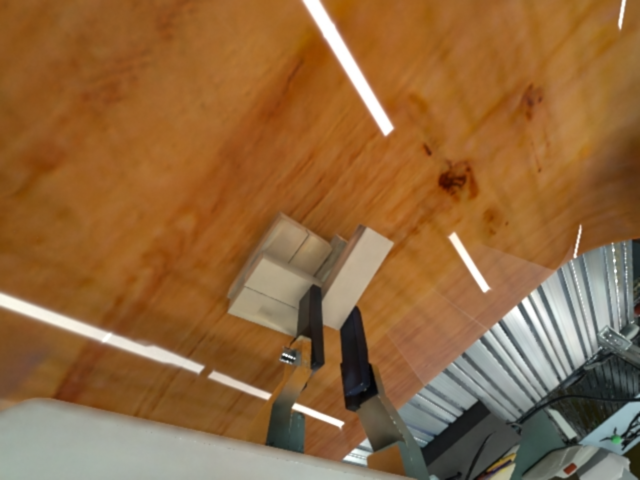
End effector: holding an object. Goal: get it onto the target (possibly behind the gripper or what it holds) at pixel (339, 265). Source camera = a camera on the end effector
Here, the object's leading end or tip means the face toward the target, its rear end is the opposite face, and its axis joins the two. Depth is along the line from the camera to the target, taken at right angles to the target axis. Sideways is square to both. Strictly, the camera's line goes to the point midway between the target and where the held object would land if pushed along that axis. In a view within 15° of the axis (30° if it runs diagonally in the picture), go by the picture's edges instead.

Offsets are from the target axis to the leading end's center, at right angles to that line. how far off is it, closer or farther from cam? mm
closer, 2.2 mm
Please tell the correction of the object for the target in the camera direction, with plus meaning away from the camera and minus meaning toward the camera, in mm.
+2.2 mm
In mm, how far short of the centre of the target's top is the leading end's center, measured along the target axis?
17.3 mm
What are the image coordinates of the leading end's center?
[345, 273]
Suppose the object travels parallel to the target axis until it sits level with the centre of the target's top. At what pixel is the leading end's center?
[338, 263]
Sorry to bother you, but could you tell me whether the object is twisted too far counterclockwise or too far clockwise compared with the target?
Counterclockwise
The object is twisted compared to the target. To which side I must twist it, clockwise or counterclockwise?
Clockwise
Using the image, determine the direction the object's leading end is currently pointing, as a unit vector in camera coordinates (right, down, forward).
[-0.18, -0.24, 0.95]
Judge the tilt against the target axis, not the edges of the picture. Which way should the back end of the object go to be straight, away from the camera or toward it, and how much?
Away from the camera, 8 degrees.
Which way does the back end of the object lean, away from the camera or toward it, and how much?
Toward the camera, 8 degrees.
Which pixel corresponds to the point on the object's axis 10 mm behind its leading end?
[350, 278]
